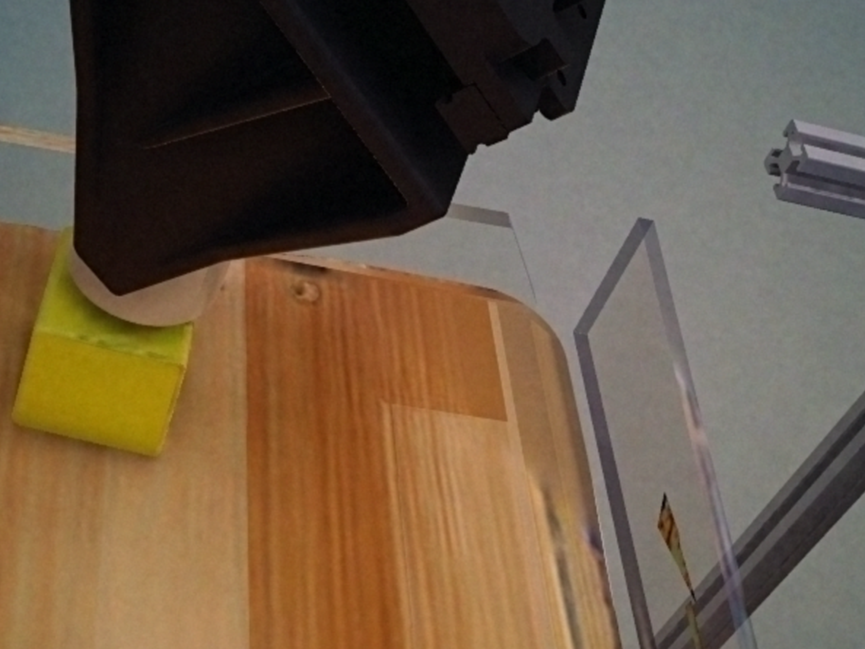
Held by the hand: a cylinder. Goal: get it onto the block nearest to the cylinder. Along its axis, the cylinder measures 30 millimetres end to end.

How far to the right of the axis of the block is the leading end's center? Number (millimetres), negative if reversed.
2.3

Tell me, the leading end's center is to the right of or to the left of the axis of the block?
Right

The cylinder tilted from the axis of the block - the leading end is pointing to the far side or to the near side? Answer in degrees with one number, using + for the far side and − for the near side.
-0.4

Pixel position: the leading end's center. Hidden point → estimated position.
(143, 271)

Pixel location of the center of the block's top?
(125, 291)

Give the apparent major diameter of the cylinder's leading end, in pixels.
157 px

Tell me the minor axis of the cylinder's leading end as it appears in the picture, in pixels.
106 px

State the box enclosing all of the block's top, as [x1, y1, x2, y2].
[36, 222, 205, 364]

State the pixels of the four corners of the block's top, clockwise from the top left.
(64, 222), (205, 258), (188, 364), (36, 328)

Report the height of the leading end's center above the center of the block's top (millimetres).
5.8 mm

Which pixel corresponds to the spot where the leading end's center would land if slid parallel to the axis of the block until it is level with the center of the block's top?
(137, 292)
